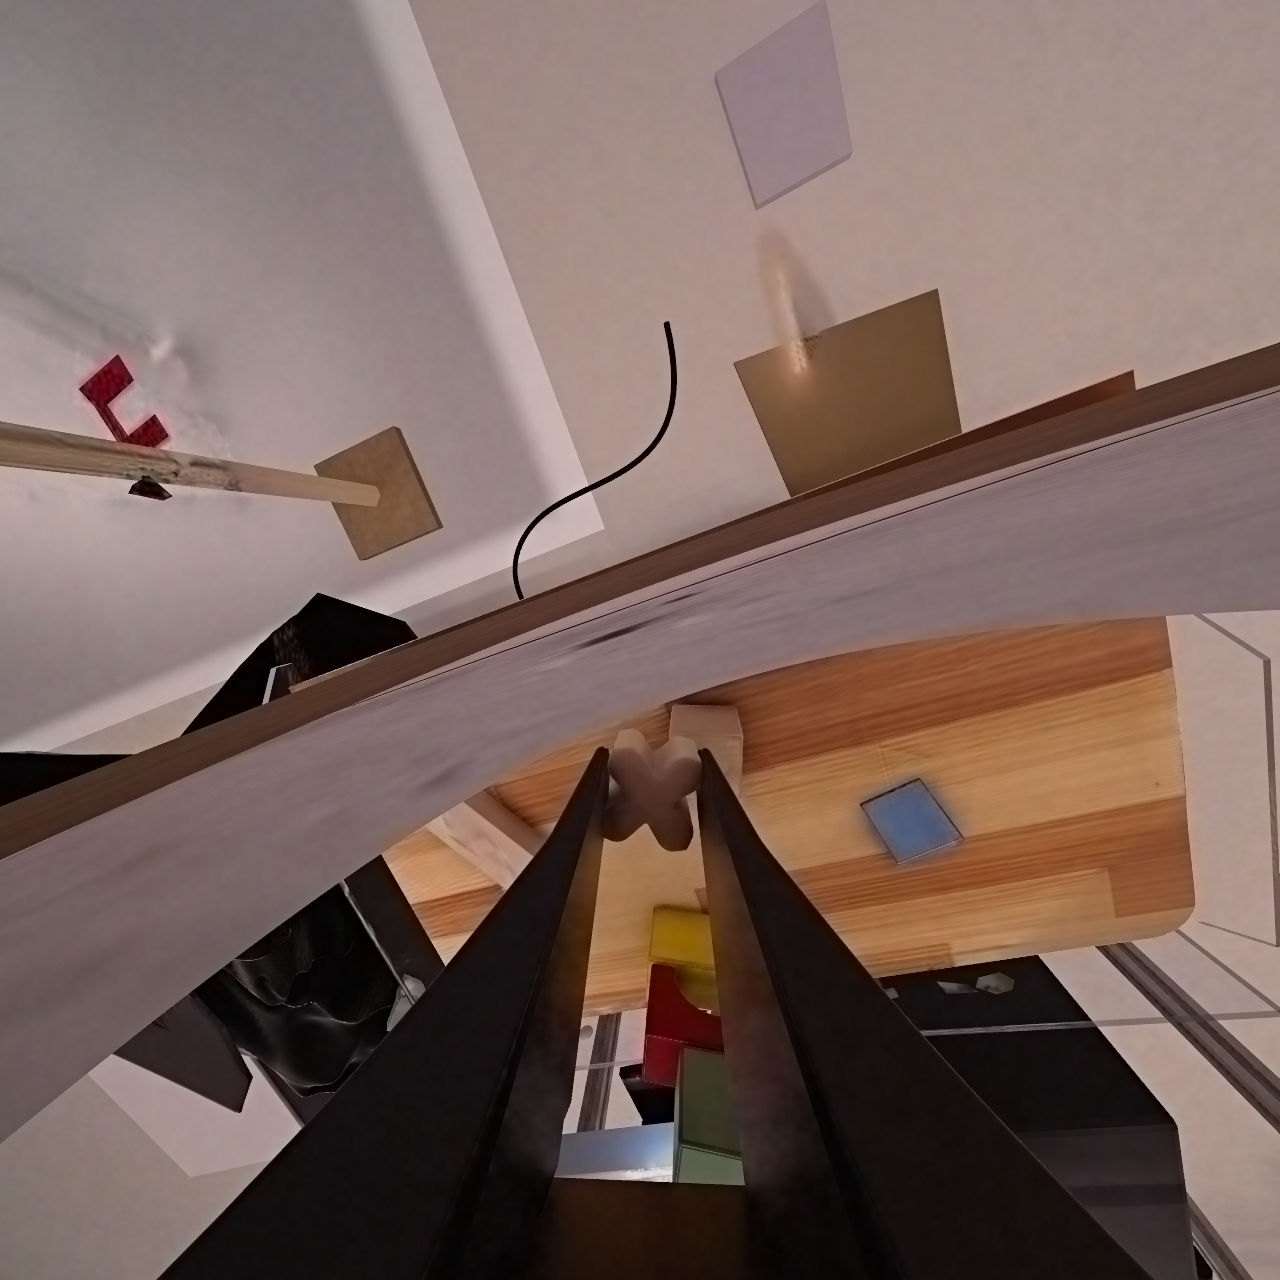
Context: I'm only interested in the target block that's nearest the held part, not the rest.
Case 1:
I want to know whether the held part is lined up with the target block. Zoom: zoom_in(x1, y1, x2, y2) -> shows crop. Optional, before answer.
zoom_in(530, 610, 830, 910)
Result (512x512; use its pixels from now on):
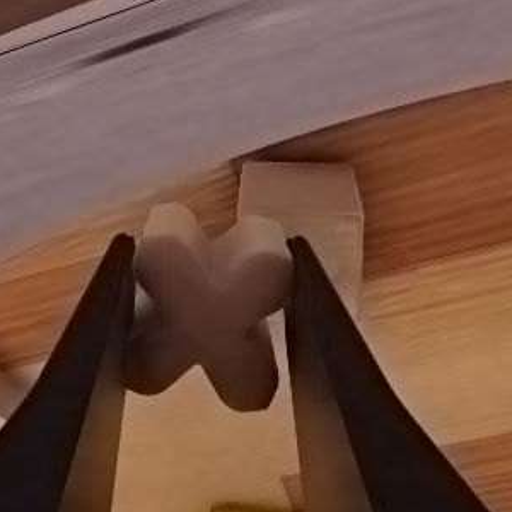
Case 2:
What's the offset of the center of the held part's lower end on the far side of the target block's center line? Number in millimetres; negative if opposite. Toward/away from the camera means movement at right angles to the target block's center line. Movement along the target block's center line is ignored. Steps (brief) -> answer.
Leading end at (206, 274), target block at (299, 269)
Gap along the axis ≈ 35.1 mm
Pushed straight on, it lands at (221, 192)
Its miss has a component of 70.6 px toward the camera
Scale that way ≈ 3.75 px/mm
Offset = 70.6 / 3.75 = 18.8 mm
So: -18.8
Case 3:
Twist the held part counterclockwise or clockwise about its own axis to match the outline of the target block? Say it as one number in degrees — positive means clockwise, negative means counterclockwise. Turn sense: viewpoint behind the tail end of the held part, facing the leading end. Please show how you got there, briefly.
Across its leading end, its midline runs from (139, 263) to (274, 285)
Matched to the target block, that would run from (138, 274) to (275, 275)
So it's rolled about 9° clockwise
So: -9
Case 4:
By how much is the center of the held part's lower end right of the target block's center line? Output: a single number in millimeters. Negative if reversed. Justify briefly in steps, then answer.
Leading end at (206, 274), target block at (299, 269)
Gap along the axis ≈ 35.1 mm
Pushed straight on, it lands at (221, 192)
Its miss has a component of 81.9 px left
Scale that way ≈ 4.19 px/mm
Offset = 81.9 / 4.19 = 19.5 mm
So: -19.5
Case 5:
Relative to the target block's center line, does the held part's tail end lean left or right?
Right
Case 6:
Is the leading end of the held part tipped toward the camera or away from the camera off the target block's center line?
Away
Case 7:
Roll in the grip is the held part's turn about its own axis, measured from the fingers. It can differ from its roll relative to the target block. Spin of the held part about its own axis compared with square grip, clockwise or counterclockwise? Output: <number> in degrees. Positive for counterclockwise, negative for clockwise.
-8
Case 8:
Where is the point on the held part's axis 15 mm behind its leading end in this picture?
(205, 302)
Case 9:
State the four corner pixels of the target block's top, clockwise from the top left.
(237, 209), (365, 213), (360, 327), (238, 321)
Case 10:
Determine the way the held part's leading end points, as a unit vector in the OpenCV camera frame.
[0.04, 0.01, 1.00]
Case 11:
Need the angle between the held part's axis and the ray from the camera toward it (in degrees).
17
